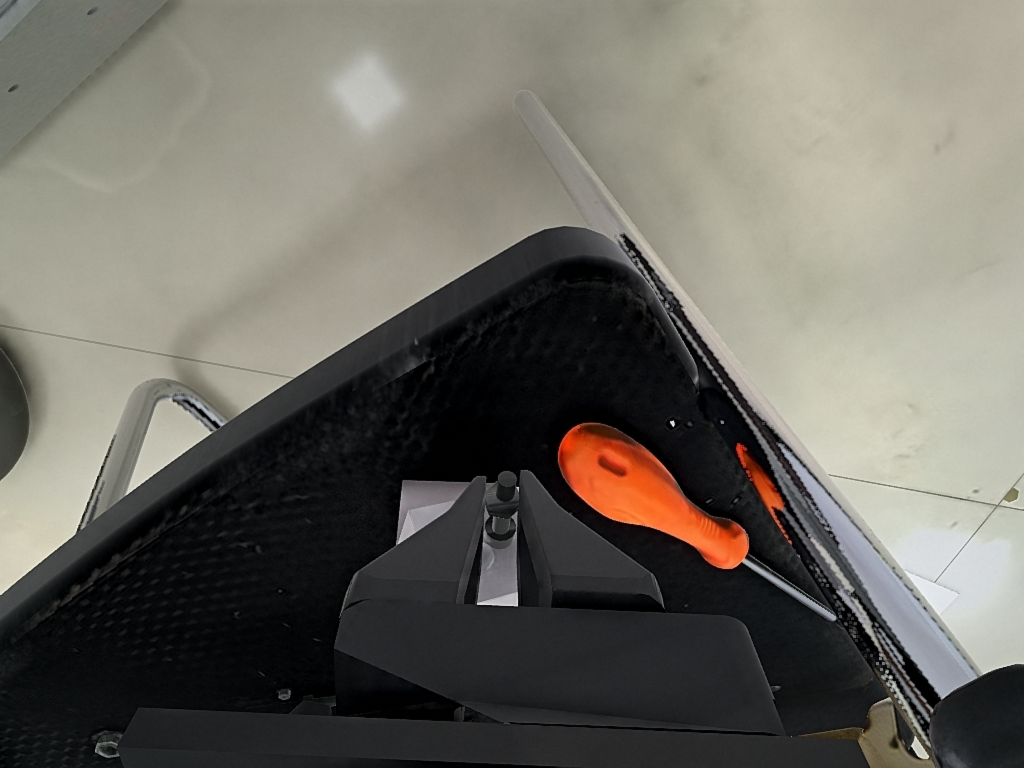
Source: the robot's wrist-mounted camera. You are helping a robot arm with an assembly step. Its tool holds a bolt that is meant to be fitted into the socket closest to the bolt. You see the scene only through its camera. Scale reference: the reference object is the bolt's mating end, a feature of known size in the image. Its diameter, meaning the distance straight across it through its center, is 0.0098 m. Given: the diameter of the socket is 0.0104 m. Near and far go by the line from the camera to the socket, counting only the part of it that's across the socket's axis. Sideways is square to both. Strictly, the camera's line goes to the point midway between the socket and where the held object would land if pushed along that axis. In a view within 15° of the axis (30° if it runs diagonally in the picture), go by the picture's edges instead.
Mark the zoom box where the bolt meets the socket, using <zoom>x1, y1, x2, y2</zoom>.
<zoom>440, 460, 580, 600</zoom>
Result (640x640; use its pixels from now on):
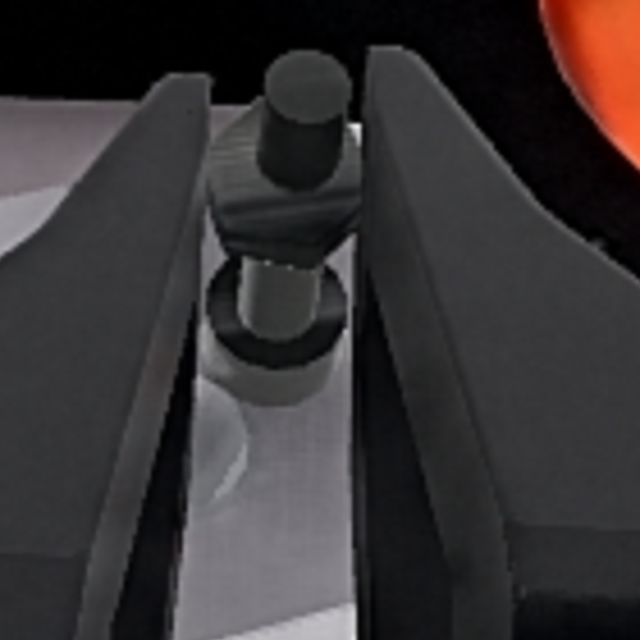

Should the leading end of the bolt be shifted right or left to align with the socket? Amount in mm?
2.6 mm left

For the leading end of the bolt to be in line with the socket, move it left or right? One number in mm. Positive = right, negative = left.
-2.6

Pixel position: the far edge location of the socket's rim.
[211, 381]

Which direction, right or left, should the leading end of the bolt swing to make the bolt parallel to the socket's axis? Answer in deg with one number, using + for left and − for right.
10.7

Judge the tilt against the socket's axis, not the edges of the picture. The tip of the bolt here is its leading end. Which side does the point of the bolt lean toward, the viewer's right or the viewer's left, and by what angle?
The viewer's right, 10.7°

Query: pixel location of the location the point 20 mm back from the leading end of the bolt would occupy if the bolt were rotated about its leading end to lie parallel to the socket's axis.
[348, 214]

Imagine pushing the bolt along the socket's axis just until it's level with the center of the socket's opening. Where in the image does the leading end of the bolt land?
[229, 421]

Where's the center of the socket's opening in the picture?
[178, 438]

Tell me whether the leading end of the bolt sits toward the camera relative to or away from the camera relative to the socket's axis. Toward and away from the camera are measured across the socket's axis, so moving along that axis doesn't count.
away

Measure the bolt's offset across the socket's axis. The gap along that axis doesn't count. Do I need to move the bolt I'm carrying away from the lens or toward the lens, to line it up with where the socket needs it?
I need to move it toward the lens.

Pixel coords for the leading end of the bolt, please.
[270, 349]

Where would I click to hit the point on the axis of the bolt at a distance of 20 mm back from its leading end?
[291, 196]
